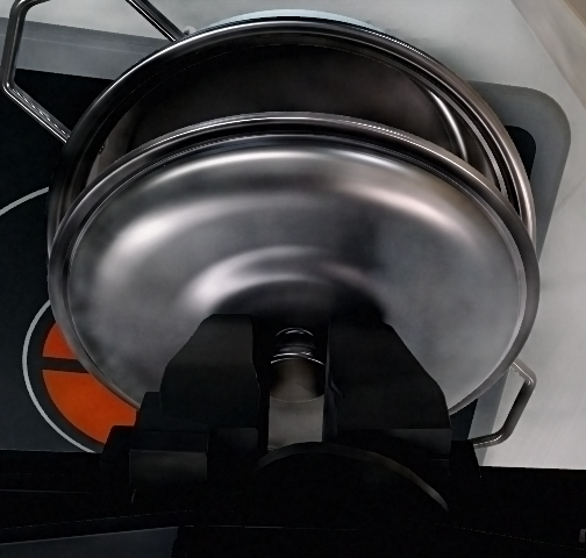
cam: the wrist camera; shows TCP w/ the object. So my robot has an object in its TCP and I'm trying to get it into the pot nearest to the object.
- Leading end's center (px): [296, 305]
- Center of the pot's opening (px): [293, 259]
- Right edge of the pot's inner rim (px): [520, 262]
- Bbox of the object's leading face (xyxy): [48, 109, 538, 445]
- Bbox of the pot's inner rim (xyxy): [62, 37, 519, 440]
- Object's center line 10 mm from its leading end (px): [295, 346]
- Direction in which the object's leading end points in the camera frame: [-0.02, -0.72, 0.70]
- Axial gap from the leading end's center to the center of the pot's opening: 19 mm
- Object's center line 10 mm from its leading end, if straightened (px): [296, 334]
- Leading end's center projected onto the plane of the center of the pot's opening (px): [297, 256]
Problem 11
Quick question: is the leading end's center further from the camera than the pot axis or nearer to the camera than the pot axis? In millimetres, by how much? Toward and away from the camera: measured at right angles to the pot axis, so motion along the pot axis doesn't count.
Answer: Nearer, 1 mm
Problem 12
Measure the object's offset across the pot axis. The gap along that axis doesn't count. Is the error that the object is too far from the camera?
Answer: No
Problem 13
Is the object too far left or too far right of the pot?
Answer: right
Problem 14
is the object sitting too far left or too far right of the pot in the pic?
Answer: too far right
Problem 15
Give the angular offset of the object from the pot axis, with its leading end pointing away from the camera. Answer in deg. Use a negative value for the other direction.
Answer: -16
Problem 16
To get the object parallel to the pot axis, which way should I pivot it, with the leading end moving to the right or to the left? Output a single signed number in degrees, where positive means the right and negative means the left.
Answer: -1
